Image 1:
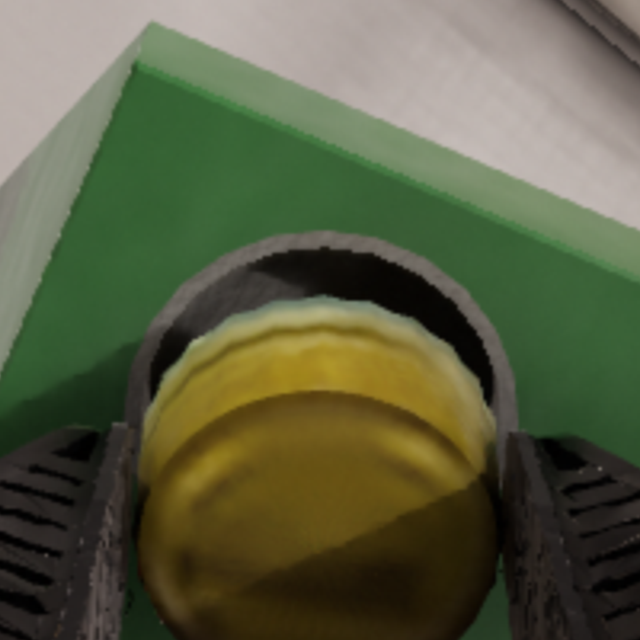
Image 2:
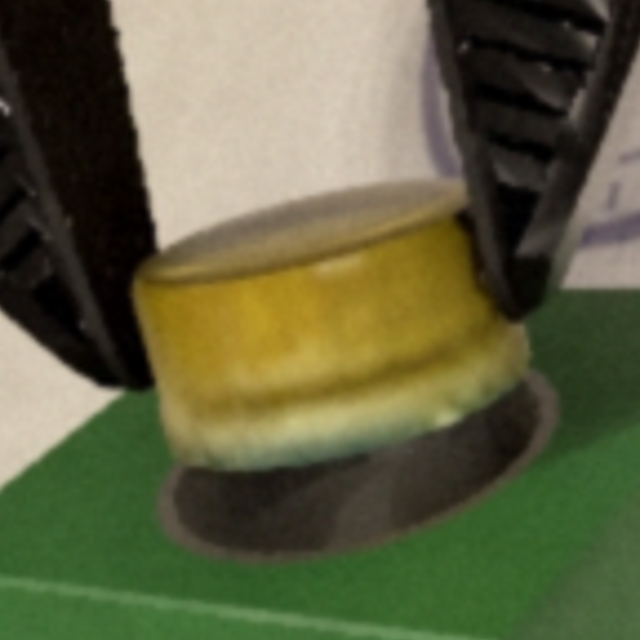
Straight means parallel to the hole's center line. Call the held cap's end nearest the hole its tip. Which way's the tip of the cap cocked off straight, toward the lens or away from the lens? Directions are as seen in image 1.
Toward
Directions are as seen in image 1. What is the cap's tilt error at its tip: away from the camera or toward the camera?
The tip is off by 8.9° toward the camera.
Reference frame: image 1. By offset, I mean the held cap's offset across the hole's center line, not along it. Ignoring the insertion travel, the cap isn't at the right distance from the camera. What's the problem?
It's too far from the camera.
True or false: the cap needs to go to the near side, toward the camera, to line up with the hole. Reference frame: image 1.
True
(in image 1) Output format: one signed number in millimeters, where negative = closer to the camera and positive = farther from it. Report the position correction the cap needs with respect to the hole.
-1.7
